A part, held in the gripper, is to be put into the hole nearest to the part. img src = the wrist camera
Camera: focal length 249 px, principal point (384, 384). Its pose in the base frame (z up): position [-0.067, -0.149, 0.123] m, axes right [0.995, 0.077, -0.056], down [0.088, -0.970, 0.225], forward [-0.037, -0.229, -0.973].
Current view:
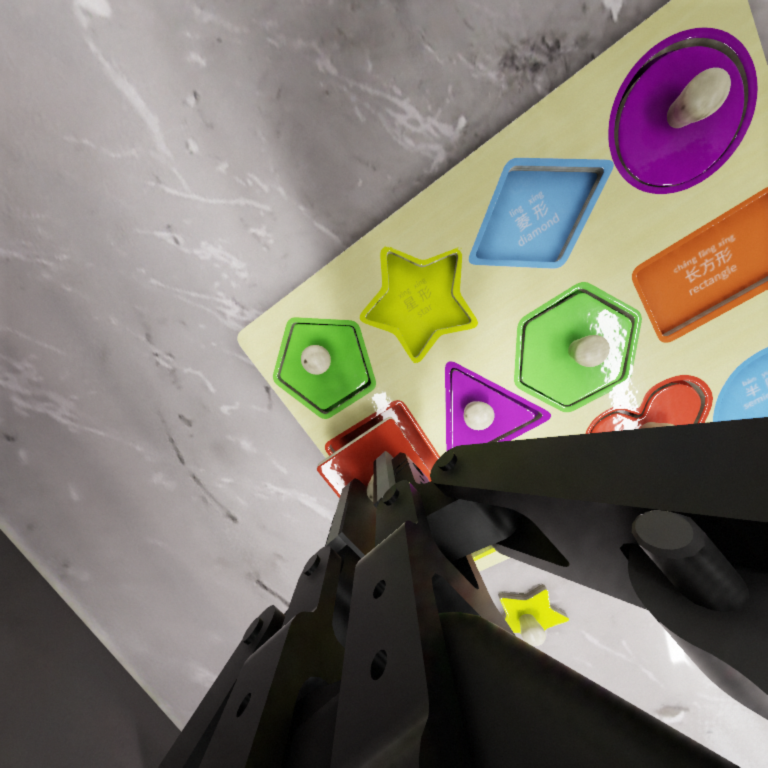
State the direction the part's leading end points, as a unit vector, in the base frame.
[-0.16, -0.05, -0.99]
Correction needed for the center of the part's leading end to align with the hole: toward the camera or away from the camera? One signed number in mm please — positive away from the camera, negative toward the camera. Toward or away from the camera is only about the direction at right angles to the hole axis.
-1.3
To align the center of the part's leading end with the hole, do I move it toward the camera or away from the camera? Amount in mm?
toward, 1.3 mm
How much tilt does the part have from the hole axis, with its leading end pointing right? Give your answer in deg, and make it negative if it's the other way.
-9
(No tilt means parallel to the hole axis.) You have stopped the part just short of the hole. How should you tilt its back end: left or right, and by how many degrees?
Left, 9°
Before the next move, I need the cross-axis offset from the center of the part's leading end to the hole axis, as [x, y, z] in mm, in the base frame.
[3.1, 1.2, 0.0]
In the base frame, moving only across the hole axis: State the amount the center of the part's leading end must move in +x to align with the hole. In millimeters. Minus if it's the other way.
3.1
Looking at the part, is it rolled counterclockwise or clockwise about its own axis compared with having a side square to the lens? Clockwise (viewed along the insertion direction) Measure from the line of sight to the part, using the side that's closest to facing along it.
counterclockwise
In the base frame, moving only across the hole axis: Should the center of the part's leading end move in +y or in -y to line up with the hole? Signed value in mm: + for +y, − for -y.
1.2
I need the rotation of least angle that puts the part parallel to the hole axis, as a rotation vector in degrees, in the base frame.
[3, -9, 0]
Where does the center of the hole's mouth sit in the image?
(385, 459)
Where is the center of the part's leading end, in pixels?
(378, 472)
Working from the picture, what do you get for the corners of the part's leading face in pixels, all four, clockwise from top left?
(315, 464), (390, 414), (436, 480), (366, 526)
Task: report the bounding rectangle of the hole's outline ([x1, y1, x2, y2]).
[326, 402, 445, 509]
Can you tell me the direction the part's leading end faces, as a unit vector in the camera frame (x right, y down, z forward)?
[-0.11, -0.19, 0.98]
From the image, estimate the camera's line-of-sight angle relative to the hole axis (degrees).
30°
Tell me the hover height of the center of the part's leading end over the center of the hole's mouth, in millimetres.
11.0 mm
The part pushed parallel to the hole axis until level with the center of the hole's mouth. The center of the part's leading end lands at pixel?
(379, 460)
